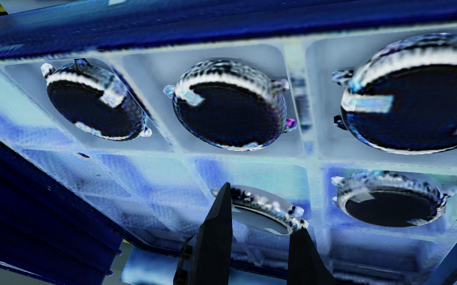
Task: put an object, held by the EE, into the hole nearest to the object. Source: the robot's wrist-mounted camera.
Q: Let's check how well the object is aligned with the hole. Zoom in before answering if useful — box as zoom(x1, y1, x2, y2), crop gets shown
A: zoom(120, 55, 350, 285)
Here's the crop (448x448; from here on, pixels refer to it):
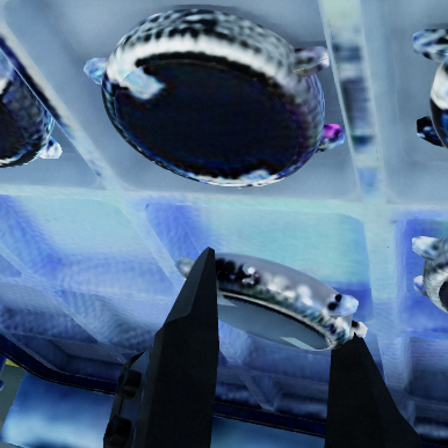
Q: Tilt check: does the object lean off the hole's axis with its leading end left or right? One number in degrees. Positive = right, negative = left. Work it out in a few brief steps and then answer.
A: Leading end at [274, 281]
10 mm back along its center line: [264, 315]
If it were straight, that would be at [267, 315]
The difference has a component of 3.6 px left
At about 3.77 px/mm, that's 3.6 / 3.77 = 1.0 mm
Its rear end leans asin(1.0 / 10) = 6° that way, so its leading end points right
Answer: 6
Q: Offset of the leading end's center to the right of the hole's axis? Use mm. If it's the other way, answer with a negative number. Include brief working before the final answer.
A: Leading end at [274, 281], hole at [264, 267]
Gap along the axis ≈ 3.7 mm
Pushed straight in, it lands at [277, 269]
Its miss has a component of 12.6 px right
Scale that way ≈ 3.59 px/mm
Offset = 12.6 / 3.59 = 3.5 mm
Answer: 3.5
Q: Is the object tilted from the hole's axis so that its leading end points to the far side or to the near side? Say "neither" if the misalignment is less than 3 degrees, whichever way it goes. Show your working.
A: If it were straight, the object would be seen about 66° from end-on
It's seen about 74° from end-on
Its rear end leans 74 - 66 = 8° to the far side, so its leading end points to the near side
Answer: Near side
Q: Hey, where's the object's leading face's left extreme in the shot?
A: [204, 257]
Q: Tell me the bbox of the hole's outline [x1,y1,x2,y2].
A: [133, 200, 377, 325]
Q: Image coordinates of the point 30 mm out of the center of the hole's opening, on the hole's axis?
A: [241, 373]
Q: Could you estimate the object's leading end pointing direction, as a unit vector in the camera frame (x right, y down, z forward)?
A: [0.34, -0.85, 0.41]
